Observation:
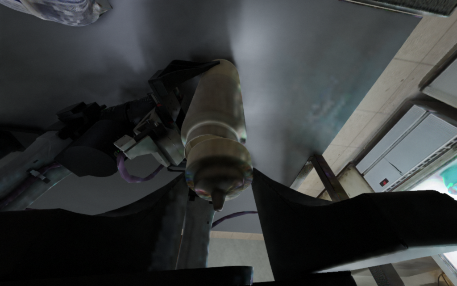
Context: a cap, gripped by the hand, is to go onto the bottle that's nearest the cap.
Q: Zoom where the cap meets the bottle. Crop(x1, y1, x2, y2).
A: crop(140, 110, 270, 240)
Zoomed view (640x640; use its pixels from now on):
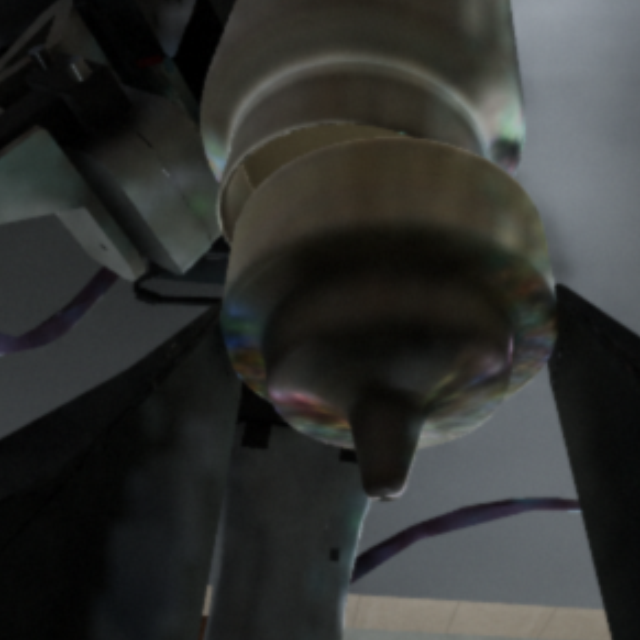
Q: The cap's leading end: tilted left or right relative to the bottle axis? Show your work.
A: Leading end at (390, 253)
30 mm back along its center line: (392, 391)
If it were straight, that would be at (382, 390)
The difference has a component of 10.2 px right
At about 6.14 px/mm, that's 10.2 / 6.14 = 1.7 mm
Its back end leans asin(1.7 / 30) = 3° that way, so its leading end points left
Final answer: Left
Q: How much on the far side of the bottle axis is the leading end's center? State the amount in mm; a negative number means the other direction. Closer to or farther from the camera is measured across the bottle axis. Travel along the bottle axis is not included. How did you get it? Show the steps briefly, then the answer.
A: Leading end at (390, 253), bottle at (353, 226)
Gap along the axis ≈ 4.7 mm
Pushed straight on, it lands at (392, 235)
Its miss has a component of 5.5 px farther from the camera
Scale that way ≈ 3.58 px/mm
Offset = 5.5 / 3.58 = 1.5 mm
Final answer: 1.5
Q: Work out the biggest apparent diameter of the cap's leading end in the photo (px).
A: 311
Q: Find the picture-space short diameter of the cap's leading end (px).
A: 210
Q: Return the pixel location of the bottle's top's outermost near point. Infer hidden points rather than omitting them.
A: (361, 118)
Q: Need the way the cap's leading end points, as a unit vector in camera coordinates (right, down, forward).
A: [-0.05, -0.66, 0.75]
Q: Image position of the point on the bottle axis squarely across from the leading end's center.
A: (351, 244)
